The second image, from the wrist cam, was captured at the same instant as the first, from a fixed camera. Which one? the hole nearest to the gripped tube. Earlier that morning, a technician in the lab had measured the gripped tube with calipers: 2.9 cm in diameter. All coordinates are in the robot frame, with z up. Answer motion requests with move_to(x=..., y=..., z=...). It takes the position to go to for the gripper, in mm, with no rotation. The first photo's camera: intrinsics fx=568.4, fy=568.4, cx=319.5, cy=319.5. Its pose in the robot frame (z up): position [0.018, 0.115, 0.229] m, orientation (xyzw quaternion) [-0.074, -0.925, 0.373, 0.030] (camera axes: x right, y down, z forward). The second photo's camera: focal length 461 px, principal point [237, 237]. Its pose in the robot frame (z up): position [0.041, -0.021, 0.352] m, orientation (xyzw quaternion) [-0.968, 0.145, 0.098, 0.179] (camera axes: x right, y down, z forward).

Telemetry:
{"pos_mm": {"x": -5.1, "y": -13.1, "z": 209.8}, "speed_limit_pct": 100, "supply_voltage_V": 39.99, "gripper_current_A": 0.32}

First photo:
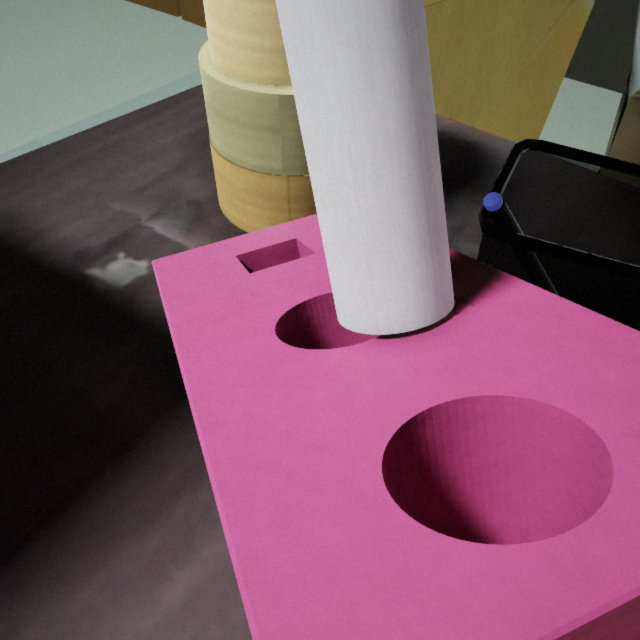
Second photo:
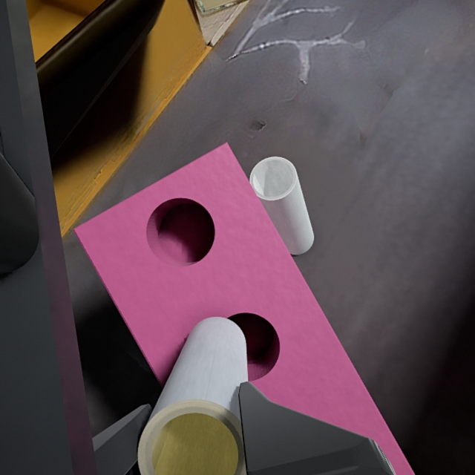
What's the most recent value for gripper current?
0.32 A

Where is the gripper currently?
{"x": -5.1, "y": -13.1, "z": 209.8}
